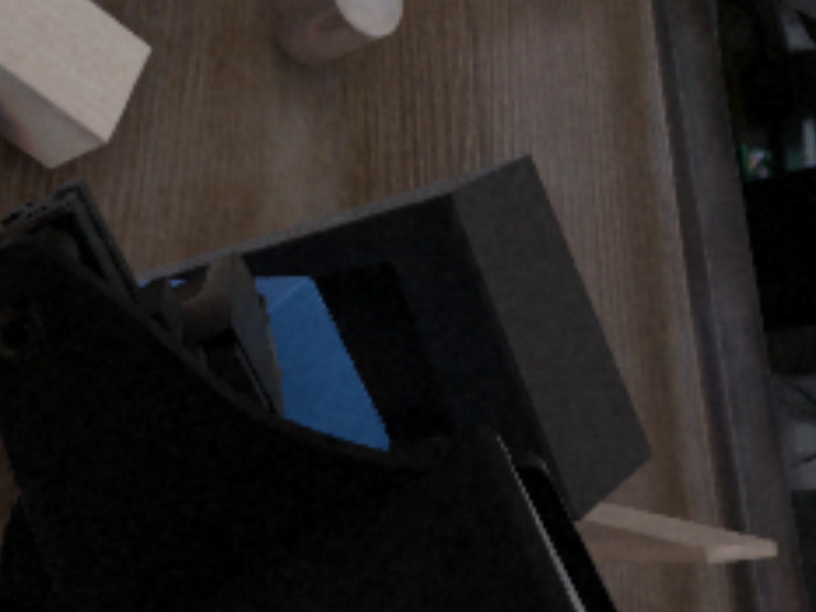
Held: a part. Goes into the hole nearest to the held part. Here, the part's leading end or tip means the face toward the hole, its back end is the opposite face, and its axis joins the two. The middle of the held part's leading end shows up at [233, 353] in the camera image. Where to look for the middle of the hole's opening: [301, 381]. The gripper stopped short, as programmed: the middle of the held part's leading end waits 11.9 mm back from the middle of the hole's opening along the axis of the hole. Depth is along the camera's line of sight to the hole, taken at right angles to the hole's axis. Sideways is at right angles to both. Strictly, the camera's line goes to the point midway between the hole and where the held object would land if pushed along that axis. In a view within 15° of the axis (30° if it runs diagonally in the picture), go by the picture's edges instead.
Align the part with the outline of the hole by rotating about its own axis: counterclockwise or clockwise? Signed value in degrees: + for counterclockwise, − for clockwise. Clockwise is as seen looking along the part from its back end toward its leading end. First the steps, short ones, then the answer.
Across its leading end, its midline runs from [195, 276] to [270, 429]
Matched to the hole, that would run from [189, 277] to [277, 429]
So it's rolled about 7° clockwise
Answer: 7
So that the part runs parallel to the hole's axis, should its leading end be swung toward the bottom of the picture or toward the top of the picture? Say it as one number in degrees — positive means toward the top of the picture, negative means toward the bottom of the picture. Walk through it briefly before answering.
Leading end at [233, 353]
10 mm back along its center line: [191, 389]
If it were straight, that would be at [188, 377]
The difference has a component of 12.7 px toward the bottom of the picture
At about 6.38 px/mm, that's 12.7 / 6.38 = 2.0 mm
Its back end leans asin(2.0 / 10) = 12° that way, so its leading end points toward the top of the picture
Answer: -12
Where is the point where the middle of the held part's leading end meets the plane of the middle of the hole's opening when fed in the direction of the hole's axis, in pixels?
[283, 327]
